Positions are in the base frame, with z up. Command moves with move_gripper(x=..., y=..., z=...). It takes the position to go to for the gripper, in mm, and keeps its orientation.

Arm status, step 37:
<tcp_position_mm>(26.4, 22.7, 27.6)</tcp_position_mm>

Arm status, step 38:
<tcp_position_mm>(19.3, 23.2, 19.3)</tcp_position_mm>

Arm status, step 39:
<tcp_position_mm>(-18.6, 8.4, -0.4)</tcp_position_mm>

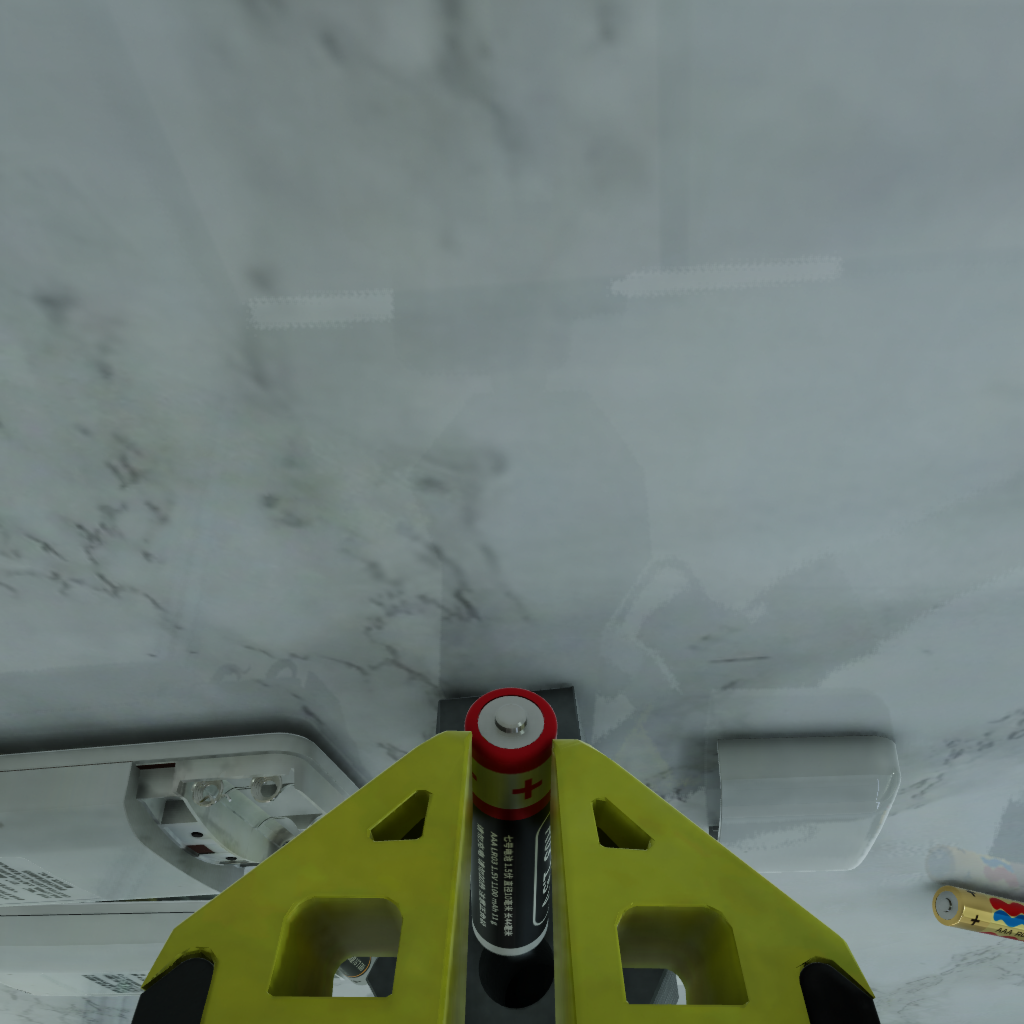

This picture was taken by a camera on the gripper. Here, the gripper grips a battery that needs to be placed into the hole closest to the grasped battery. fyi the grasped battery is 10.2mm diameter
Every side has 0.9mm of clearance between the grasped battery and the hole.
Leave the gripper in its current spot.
move_gripper(x=-18.6, y=8.4, z=-0.4)
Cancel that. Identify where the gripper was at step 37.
(26.4, 22.7, 27.6)
